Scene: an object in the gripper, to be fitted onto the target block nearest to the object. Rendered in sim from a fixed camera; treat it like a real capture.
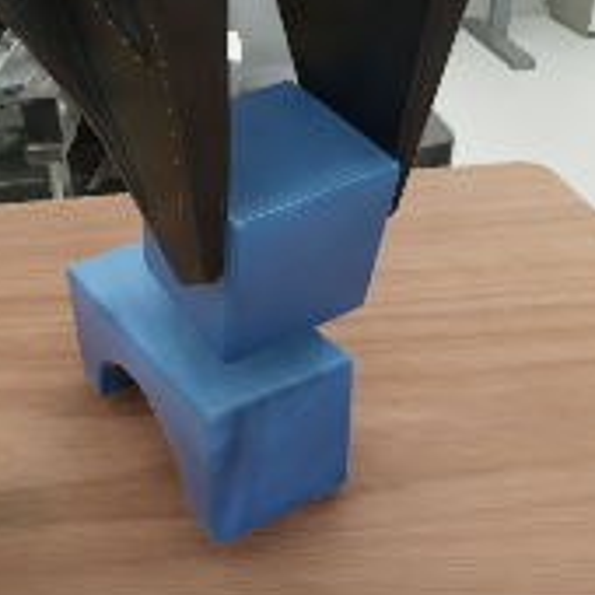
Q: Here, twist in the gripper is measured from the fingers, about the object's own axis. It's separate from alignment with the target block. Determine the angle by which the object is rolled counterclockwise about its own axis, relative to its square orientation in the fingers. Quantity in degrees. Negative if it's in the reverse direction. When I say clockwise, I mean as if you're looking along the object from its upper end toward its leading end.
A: 1
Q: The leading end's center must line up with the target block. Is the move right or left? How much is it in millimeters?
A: Left, 11.0 mm
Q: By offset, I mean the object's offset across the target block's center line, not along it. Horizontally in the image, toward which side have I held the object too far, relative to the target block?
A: The right.
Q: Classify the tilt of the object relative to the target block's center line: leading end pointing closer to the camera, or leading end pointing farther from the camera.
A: Farther
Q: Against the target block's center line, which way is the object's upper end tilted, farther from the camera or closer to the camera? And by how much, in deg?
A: Closer, 14°
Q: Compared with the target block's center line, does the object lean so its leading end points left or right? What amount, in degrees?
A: Left, 5°
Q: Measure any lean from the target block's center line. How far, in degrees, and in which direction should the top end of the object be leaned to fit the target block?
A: 5° to the left
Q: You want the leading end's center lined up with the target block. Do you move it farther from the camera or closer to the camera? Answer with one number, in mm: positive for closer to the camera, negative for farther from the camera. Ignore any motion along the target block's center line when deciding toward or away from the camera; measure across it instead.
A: -5.1
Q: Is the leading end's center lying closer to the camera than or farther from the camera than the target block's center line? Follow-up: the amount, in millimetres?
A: Closer, 5.1 mm
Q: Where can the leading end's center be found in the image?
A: (250, 284)
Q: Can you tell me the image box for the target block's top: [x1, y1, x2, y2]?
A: [62, 225, 358, 419]
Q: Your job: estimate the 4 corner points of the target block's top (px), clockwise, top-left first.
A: (62, 263), (179, 225), (358, 355), (207, 419)
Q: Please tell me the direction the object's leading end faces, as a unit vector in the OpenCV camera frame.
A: [0.03, 0.68, 0.73]
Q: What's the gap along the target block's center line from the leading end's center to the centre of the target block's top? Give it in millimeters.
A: 6.4 mm
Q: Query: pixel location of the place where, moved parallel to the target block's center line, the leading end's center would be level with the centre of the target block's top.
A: (251, 315)
